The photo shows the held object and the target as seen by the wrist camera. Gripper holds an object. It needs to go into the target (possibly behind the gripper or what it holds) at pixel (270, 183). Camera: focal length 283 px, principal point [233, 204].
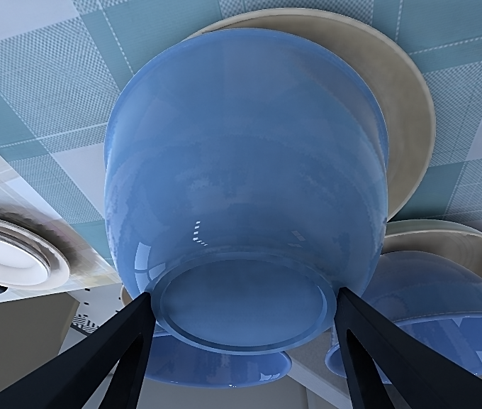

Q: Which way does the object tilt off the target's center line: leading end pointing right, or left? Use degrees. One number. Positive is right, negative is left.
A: 0

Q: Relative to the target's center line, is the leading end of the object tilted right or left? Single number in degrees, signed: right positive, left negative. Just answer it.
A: 0

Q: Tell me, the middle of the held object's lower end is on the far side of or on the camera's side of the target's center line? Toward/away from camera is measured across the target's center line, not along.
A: camera's side

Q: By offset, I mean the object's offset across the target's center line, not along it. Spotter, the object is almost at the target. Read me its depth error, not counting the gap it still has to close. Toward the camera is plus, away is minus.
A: +9.7 mm

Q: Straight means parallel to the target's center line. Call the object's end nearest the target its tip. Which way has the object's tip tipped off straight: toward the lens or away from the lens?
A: Away from the lens, by 6°.

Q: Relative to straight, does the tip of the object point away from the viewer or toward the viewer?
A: away

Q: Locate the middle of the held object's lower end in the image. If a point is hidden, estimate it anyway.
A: [243, 185]

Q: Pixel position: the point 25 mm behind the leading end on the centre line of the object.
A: [243, 211]

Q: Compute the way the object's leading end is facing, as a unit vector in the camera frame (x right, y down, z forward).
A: [0.03, -0.62, 0.78]

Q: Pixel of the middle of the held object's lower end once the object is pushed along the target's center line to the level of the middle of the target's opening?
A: [243, 174]

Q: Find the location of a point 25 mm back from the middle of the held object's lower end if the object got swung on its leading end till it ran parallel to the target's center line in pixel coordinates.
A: [243, 214]

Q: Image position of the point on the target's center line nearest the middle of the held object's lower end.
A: [272, 195]
